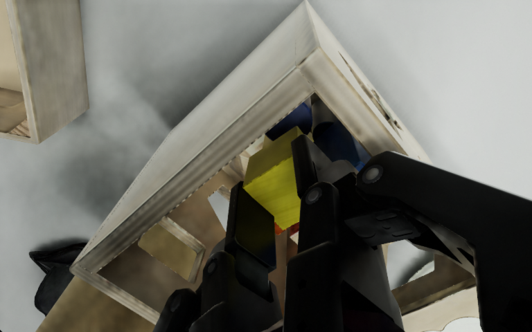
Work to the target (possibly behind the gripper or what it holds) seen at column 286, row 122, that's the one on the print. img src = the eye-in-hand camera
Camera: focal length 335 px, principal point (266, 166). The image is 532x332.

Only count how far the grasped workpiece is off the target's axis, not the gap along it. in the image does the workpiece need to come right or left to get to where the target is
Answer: left

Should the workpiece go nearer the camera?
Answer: Yes

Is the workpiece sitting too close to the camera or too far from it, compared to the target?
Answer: Too far

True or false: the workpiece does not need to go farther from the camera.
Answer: True
